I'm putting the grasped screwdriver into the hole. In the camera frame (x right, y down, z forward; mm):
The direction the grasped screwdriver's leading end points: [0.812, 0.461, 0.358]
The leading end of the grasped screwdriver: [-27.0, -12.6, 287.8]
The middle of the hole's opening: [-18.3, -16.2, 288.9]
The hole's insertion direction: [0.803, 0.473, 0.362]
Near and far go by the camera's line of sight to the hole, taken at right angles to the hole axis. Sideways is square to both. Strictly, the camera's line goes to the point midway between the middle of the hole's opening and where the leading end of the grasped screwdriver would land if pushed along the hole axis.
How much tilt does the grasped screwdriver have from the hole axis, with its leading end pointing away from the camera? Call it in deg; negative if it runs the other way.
0

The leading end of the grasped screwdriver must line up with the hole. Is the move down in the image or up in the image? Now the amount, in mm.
up, 7.5 mm

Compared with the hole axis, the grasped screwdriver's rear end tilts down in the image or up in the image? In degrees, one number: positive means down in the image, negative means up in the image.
1
